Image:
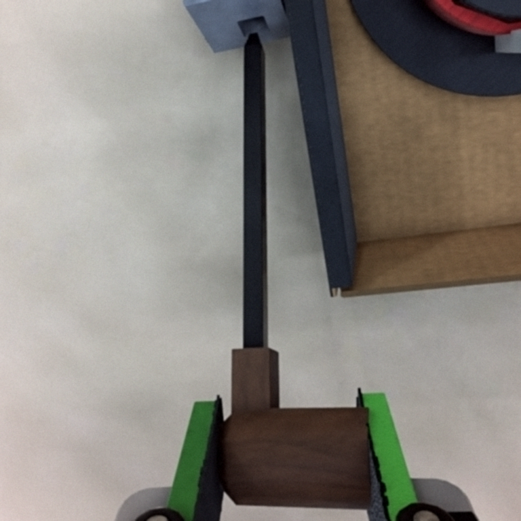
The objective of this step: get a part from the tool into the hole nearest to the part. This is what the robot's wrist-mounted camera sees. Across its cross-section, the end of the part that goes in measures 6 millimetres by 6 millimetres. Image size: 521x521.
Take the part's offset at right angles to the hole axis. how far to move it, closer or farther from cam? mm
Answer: closer, 2 mm
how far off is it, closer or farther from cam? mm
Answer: farther, 2 mm
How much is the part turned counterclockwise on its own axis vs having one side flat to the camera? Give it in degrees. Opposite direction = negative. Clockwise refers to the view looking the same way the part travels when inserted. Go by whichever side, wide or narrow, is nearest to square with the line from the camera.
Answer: +16
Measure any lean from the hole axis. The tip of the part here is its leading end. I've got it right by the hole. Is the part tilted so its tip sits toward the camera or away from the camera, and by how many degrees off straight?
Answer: Tip away from the camera, 6°
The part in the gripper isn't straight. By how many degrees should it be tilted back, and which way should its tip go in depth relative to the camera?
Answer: 6°, tip toward the camera
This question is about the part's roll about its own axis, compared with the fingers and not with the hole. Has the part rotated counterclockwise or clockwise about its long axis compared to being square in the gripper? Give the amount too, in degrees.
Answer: counterclockwise, 11°
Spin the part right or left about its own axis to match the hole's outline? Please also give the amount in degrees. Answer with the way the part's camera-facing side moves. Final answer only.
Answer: right, 1°
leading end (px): (254, 35)
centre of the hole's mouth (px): (253, 26)
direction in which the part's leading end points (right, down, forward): [-0.01, -0.96, 0.28]
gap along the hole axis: 2 mm
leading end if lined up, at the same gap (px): (253, 31)
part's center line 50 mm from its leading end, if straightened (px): (265, 175)
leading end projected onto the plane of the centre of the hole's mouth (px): (254, 30)
